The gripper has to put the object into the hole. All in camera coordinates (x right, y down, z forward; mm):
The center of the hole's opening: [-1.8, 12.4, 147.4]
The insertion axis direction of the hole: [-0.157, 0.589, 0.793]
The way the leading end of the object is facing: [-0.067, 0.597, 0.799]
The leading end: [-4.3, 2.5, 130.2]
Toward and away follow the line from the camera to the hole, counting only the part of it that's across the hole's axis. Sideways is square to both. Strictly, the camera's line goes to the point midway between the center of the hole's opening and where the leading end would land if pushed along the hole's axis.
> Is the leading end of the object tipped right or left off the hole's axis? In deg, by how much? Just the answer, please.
right, 5°
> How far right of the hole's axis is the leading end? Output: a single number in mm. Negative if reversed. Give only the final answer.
-5.0
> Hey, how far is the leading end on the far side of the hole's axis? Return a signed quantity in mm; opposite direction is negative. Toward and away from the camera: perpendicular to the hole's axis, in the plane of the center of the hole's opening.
-3.4
